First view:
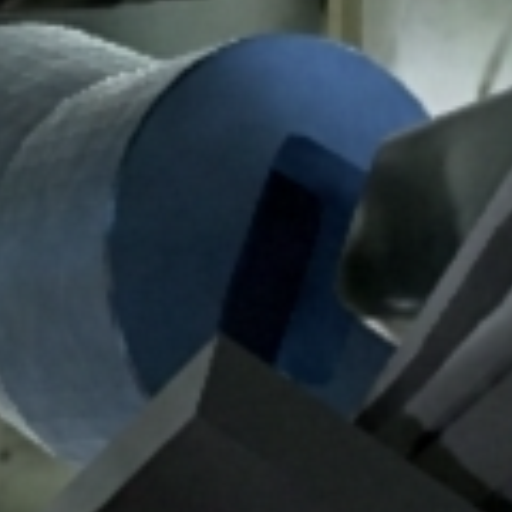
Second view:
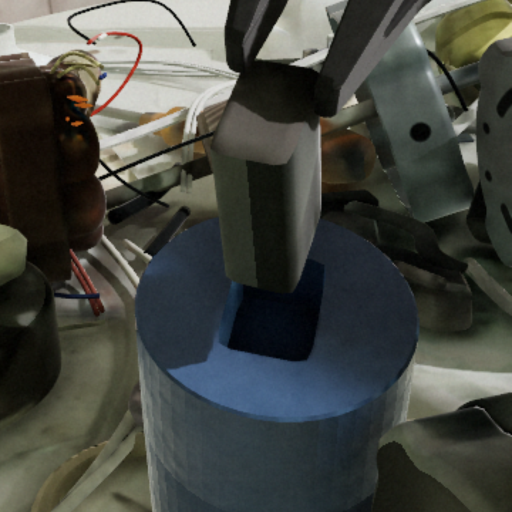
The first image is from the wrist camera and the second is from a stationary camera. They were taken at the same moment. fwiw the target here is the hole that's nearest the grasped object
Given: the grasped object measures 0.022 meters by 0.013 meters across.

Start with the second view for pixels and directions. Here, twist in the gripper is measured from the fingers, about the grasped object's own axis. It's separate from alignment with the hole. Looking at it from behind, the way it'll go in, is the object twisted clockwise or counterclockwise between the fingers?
counterclockwise

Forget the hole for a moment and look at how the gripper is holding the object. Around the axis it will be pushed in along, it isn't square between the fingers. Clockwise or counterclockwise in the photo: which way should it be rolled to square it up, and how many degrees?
clockwise, 5 degrees

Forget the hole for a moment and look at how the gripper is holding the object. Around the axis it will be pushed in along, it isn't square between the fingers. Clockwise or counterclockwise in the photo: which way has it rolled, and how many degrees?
counterclockwise, 5 degrees

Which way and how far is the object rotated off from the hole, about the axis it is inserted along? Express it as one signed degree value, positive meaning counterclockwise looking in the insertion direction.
-6°

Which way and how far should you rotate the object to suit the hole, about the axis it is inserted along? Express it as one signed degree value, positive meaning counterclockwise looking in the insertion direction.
+6°

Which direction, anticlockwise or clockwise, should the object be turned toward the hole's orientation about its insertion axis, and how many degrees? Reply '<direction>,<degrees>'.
anticlockwise,6

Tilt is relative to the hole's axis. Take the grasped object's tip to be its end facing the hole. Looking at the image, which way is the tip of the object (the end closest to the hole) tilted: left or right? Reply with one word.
right

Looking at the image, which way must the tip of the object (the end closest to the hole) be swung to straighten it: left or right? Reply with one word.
left

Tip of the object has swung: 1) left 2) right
2

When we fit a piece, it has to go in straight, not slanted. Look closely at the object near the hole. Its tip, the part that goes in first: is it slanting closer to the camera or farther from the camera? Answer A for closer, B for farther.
B

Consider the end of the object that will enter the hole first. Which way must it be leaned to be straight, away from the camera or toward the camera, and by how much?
Toward the camera, 9°

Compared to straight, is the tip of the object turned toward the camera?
No
